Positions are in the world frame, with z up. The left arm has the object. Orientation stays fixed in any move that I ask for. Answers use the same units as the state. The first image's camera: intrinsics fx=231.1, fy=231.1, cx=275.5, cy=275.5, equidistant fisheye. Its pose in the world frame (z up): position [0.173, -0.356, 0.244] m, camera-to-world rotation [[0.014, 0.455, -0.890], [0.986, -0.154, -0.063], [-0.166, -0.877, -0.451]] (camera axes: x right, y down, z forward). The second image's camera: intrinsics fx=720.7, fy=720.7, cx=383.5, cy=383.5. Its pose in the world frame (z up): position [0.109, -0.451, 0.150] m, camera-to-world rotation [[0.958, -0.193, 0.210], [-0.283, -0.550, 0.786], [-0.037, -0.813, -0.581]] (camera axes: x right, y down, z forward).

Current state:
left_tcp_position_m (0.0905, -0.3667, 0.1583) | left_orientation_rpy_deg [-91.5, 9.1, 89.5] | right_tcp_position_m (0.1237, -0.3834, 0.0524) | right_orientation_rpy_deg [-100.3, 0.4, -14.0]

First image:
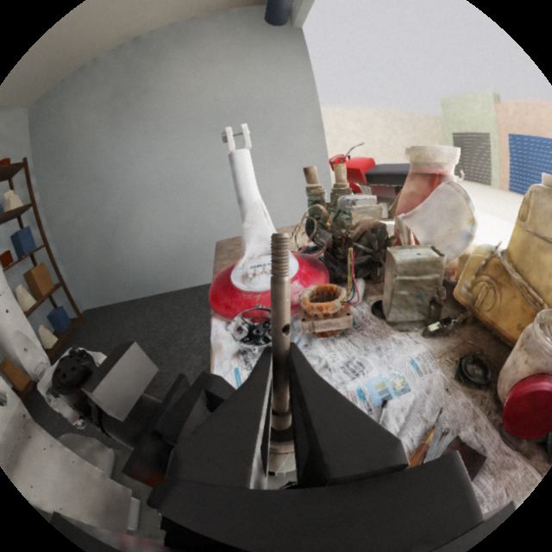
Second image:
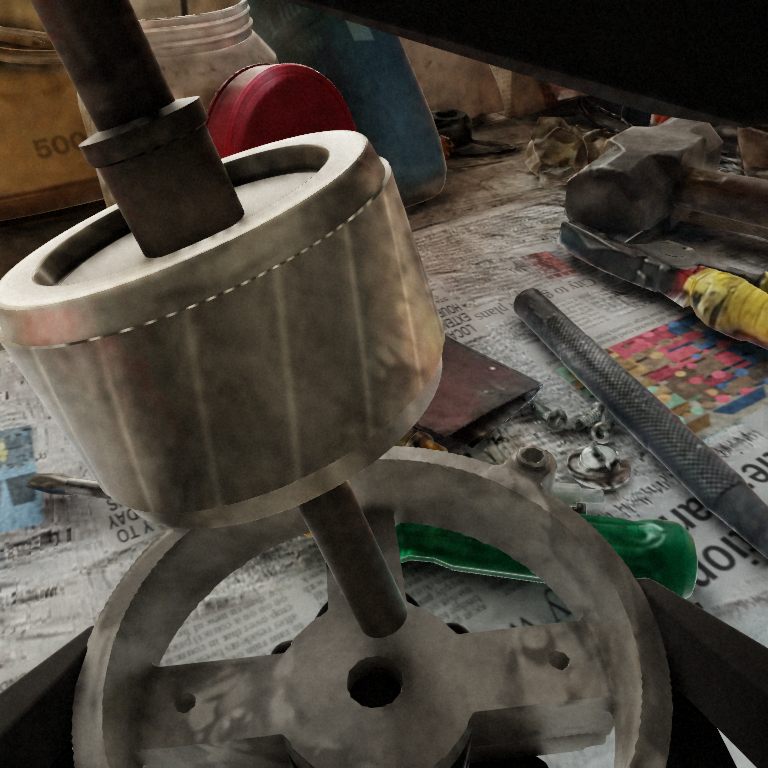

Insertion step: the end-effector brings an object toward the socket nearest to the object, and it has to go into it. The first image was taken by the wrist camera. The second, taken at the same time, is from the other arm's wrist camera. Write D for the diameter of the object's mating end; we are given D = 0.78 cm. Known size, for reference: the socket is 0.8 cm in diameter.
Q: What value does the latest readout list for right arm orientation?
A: [-100.3, 0.4, -14.0]
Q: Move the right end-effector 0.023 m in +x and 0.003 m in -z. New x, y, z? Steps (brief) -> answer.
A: Now at (0.1237, -0.3834, 0.0524)
Move by (0.0230, 0.0000, -0.0030)
x: 0.1237 + 0.0230 = 0.1467
y: -0.3834 + 0.0000 = -0.3834
z: 0.0524 - 0.0030 = 0.0494
=> (0.1467, -0.3834, 0.0494)
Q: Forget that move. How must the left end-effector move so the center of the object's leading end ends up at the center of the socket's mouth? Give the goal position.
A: (0.0868, -0.3739, 0.1538)
